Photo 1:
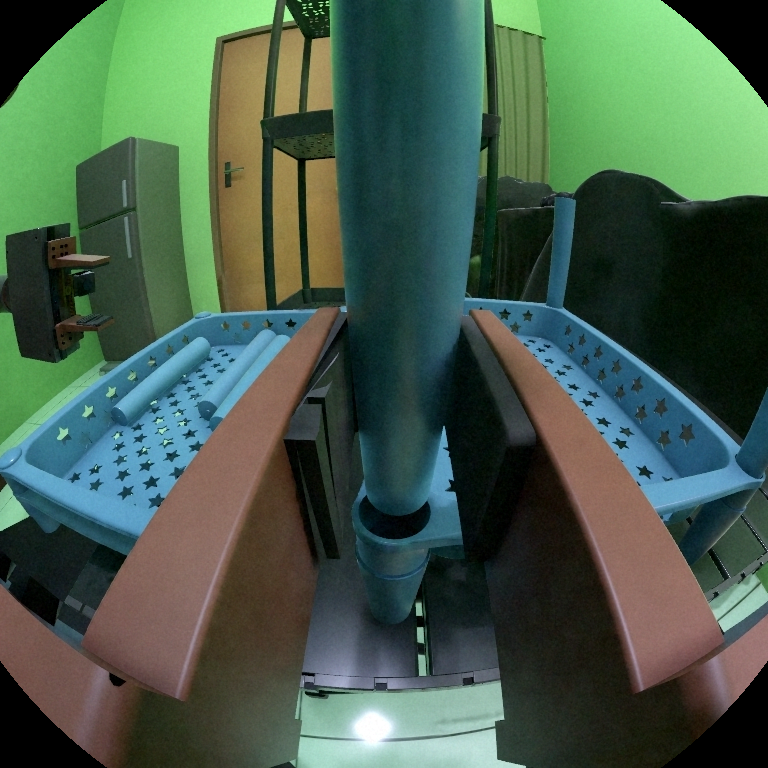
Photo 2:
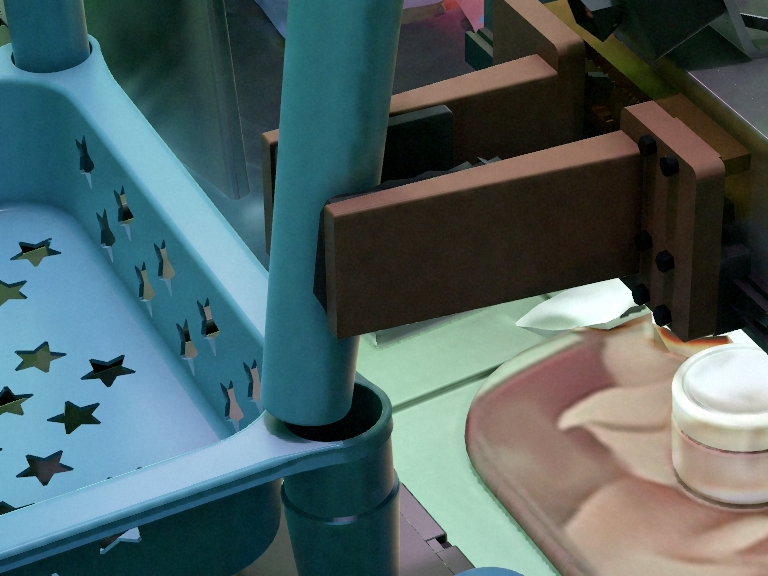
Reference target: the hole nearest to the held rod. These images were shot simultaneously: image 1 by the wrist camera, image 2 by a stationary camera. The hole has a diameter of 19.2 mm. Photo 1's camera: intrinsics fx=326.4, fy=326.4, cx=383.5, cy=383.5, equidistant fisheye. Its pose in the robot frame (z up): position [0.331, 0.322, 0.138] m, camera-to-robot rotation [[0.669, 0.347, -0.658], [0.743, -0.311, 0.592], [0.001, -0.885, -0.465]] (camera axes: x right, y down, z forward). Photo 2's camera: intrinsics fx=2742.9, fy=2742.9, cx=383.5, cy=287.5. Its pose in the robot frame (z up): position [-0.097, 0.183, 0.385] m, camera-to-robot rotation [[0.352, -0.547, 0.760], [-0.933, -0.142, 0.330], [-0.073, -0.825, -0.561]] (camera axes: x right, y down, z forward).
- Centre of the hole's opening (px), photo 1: [394, 510]
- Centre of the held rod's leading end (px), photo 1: [397, 490]
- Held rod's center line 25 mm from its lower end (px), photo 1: [400, 428]
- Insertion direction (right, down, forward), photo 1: [0.00, 0.89, 0.47]
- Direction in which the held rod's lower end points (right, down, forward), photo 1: [0.01, 0.78, 0.62]
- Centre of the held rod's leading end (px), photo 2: [305, 405]
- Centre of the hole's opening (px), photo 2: [332, 410]
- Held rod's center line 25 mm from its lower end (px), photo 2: [316, 292]
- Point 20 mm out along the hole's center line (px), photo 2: [323, 325]
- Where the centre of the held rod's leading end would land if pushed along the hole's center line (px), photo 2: [306, 416]
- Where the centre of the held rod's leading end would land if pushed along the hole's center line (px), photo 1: [397, 496]

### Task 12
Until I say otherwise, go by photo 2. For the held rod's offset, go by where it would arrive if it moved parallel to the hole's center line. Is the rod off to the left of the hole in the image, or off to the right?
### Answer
It's off to the left.

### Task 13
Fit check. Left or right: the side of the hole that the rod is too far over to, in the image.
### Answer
Left

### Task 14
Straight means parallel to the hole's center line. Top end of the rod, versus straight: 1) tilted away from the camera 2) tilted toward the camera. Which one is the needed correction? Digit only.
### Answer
2

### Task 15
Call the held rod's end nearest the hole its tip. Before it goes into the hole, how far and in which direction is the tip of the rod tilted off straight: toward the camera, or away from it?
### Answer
4° toward the camera

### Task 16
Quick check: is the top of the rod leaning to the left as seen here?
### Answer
No.

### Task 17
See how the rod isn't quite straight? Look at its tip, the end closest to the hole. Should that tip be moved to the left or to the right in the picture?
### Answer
Right

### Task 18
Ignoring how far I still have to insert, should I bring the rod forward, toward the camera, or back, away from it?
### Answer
I should bring it back.

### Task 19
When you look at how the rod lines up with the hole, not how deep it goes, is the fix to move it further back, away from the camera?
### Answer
Yes

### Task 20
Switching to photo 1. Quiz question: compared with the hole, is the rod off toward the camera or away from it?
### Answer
Away from it

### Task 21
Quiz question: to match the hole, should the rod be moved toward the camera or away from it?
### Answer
Toward it
